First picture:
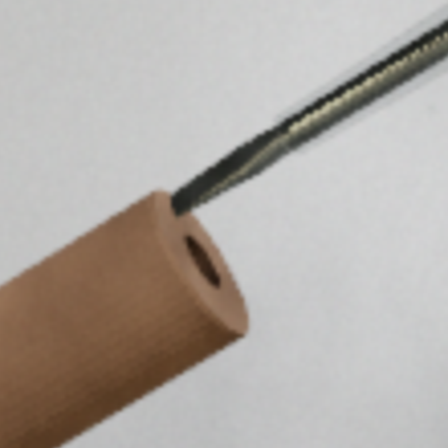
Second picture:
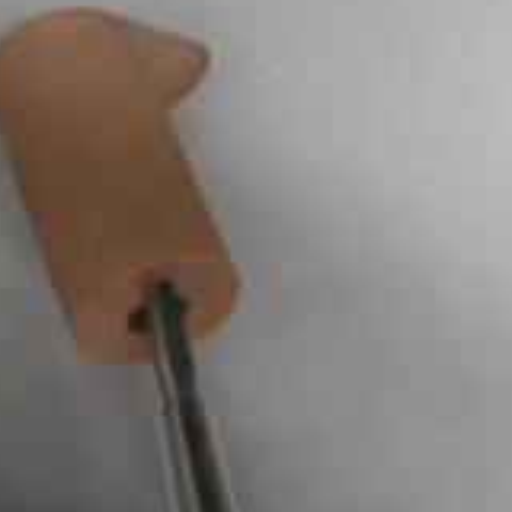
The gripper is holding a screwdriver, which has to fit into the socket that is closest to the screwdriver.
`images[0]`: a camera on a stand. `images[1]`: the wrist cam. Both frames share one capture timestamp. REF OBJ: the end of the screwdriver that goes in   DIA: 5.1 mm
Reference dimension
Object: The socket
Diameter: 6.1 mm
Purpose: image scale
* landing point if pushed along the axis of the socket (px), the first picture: [159, 215]
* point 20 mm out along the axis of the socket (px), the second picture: [229, 497]

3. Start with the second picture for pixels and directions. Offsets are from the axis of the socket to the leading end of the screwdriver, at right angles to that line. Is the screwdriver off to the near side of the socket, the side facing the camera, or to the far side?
near
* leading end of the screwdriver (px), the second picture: [156, 284]
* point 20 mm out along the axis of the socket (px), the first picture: [376, 155]
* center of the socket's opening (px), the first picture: [202, 261]
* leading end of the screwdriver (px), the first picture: [173, 206]
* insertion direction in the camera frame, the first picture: [-0.85, 0.51, 0.14]

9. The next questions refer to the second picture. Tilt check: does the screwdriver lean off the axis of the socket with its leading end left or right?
right

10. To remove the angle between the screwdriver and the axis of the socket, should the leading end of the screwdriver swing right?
no
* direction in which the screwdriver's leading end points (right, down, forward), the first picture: [-0.82, 0.48, 0.32]
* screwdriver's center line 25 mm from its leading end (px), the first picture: [388, 74]
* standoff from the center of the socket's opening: 1.5 mm
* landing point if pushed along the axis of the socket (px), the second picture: [151, 271]

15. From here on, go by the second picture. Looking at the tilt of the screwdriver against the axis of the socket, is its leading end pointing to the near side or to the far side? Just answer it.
far side
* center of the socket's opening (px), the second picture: [157, 314]
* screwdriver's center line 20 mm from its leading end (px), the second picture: [197, 473]

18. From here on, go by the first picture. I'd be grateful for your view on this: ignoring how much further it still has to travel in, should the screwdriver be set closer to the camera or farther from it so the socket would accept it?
farther
